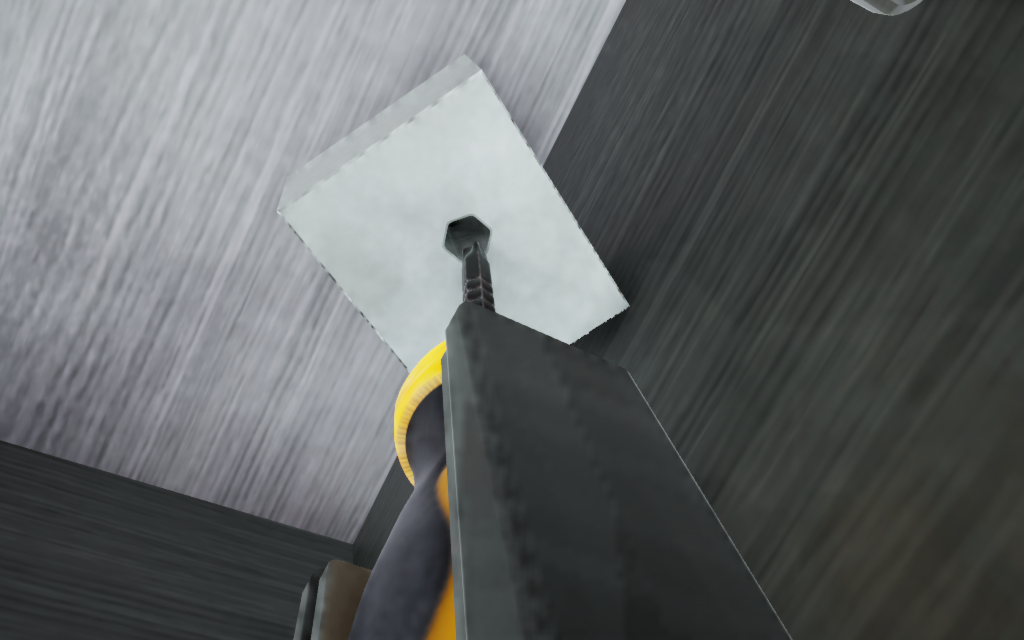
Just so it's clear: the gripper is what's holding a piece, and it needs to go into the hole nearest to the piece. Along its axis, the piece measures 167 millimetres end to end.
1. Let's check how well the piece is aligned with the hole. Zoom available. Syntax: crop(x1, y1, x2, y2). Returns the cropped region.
crop(400, 170, 540, 310)
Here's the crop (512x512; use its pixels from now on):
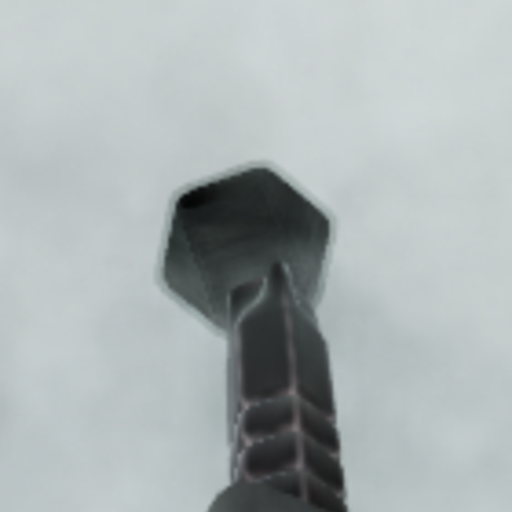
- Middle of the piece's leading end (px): [270, 279]
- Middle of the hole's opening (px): [246, 250]
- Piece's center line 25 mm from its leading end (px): [283, 433]
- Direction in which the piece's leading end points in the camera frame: [-0.07, -0.41, 0.91]
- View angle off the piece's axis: 19 degrees
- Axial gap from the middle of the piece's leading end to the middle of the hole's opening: 13.3 mm
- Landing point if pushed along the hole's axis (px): [243, 214]
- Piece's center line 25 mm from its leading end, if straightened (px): [330, 427]

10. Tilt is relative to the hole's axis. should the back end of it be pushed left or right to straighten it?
right

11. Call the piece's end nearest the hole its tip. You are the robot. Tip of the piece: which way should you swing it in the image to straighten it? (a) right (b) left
b

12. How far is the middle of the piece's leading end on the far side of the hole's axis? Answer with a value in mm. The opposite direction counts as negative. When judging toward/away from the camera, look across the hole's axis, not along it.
-2.4

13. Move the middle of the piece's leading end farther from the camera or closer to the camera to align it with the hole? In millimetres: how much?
Farther, 2.4 mm
